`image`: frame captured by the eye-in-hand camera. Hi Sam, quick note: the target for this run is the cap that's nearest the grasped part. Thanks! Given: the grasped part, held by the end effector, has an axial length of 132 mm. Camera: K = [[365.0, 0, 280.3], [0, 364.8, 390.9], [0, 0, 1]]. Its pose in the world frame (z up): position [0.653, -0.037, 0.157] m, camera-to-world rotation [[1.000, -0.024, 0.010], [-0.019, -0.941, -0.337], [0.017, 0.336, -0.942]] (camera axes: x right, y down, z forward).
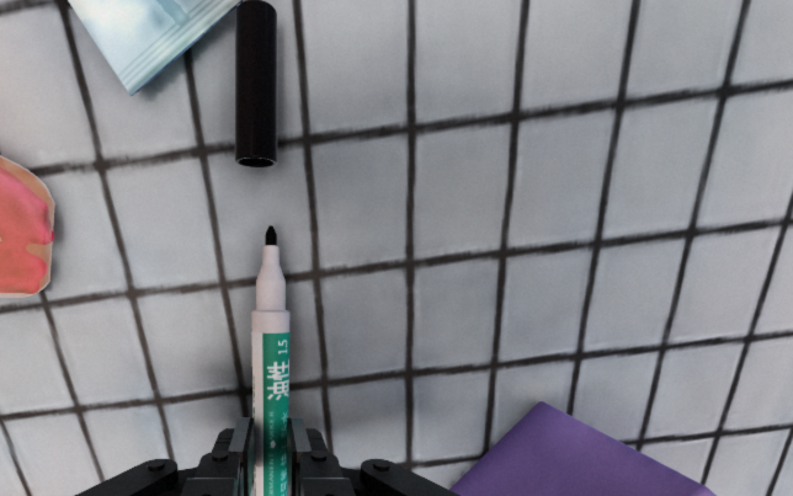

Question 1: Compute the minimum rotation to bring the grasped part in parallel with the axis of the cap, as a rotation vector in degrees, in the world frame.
[6, 0, -1]

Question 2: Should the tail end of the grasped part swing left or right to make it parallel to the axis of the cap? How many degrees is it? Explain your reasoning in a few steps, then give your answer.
Leading end at (270, 226)
50 mm back along its center line: (270, 357)
If it were straight, that would be at (269, 354)
The difference has a component of 1.2 px right
At about 2.39 px/mm, that's 1.2 / 2.39 = 0.5 mm
Its tail end leans asin(0.5 / 50) = 1° that way, so its leading end points left
Answer: Left, 1 deg

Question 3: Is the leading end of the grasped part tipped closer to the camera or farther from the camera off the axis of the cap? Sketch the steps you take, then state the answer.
If it were straight, the grasped part would be seen about 85° from end-on
It's seen about 79° from end-on
Its tail end leans 85 - 79 = 6° closer to the camera, so its leading end points farther from the camera
Answer: Farther

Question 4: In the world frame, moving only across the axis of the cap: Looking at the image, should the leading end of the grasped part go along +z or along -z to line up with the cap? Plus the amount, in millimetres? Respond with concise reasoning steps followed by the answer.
Move right ≈ -5.5 mm, along [1.00, -0.04, -0.03]
Move farther from the camera ≈ -1.6 mm, along [-0.03, 0.00, -1.00]
z: -5.5 × -0.03 + -1.6 × -1.0 = 1.8 mm
Answer: +z, 1.8 mm

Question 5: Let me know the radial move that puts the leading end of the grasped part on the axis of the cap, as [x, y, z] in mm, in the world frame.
[-5.5, 0.2, 1.8]

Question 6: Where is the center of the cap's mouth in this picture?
(256, 162)

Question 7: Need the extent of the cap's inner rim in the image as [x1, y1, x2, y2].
[239, 158, 272, 166]

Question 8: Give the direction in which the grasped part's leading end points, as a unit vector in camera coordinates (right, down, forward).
[0.01, -0.97, -0.24]

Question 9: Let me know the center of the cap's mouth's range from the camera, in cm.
15.3 cm

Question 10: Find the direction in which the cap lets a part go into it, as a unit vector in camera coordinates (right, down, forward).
[0.02, -0.94, -0.34]

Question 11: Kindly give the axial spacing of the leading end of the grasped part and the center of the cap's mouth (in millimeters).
20.3 mm

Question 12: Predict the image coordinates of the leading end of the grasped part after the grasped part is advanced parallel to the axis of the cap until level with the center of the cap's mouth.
(271, 164)
